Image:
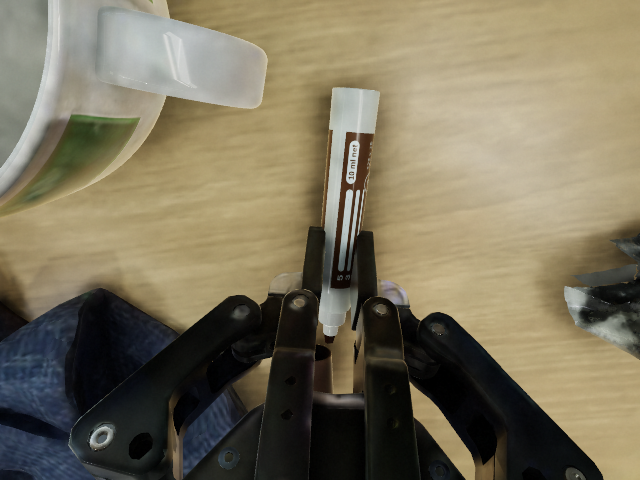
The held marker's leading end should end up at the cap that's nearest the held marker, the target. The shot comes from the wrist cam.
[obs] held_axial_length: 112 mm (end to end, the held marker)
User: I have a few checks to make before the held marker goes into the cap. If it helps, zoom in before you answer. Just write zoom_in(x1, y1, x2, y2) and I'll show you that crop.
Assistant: zoom_in(290, 280, 390, 380)
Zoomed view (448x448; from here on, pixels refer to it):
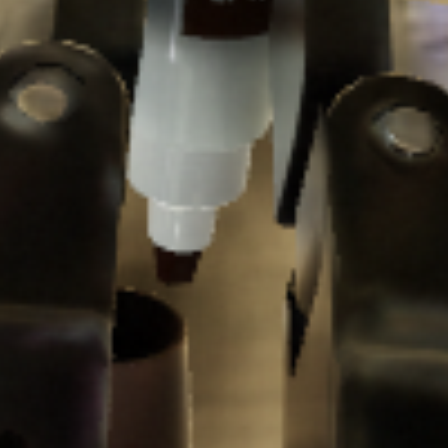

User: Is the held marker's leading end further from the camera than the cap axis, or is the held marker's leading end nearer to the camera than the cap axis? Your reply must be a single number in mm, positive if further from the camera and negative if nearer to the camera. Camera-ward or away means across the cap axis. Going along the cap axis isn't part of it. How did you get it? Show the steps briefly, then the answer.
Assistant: Leading end at (177, 287), cap at (114, 324)
Gap along the axis ≈ 4.8 mm
Pushed straight in, it lands at (175, 328)
Its miss has a component of 0.9 px nearer to the camera
Scale that way ≈ 5.17 px/mm
Offset = 0.9 / 5.17 = 0.2 mm
So: -0.2

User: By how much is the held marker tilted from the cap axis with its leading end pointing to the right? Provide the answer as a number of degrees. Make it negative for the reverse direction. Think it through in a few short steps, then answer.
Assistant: Leading end at (177, 287)
30 mm back along its center line: (205, 28)
If it were straight, that would be at (188, 22)
The difference has a component of 16.8 px to the right
At about 9.99 px/mm, that's 16.8 / 9.99 = 1.7 mm
Its rear end leans asin(1.7 / 30) = 3° that way, so its leading end points to the left
So: -3

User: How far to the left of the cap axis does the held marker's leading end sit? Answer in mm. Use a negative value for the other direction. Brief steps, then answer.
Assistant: Leading end at (177, 287), cap at (114, 324)
Gap along the axis ≈ 4.8 mm
Pushed straight in, it lands at (175, 328)
Its miss has a component of 61.1 px to the right
Scale that way ≈ 9.44 px/mm
Offset = 61.1 / 9.44 = 6.5 mm
So: -6.5
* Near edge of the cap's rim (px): (111, 362)
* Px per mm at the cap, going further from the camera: 5.2
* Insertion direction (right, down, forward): [-0.03, 0.96, 0.27]
